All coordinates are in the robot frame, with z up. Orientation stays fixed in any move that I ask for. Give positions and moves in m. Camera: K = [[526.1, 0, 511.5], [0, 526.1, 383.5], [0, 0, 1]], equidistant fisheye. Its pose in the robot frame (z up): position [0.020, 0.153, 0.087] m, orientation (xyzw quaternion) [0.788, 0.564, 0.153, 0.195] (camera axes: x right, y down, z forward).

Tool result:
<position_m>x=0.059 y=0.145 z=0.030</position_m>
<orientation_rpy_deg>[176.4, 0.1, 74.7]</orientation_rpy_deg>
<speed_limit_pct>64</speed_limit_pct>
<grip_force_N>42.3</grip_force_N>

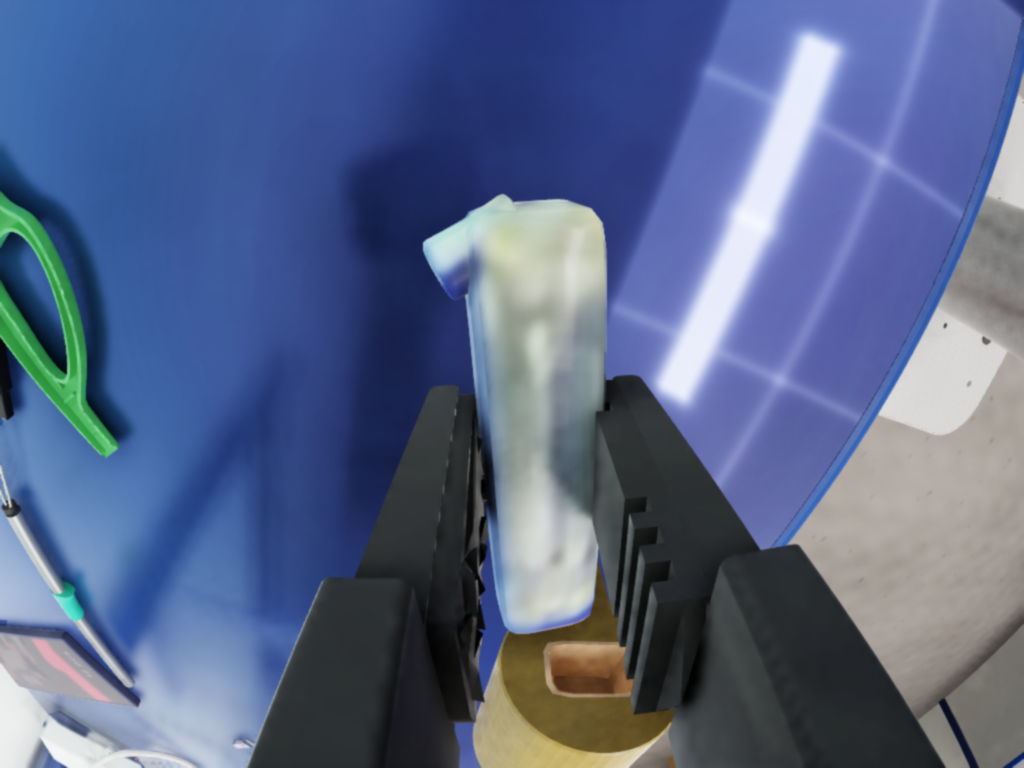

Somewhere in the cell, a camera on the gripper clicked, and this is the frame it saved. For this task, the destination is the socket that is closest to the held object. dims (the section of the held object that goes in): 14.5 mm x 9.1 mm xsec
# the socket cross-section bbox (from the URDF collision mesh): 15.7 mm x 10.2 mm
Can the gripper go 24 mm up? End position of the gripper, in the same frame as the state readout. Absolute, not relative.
x=0.059 y=0.145 z=0.054
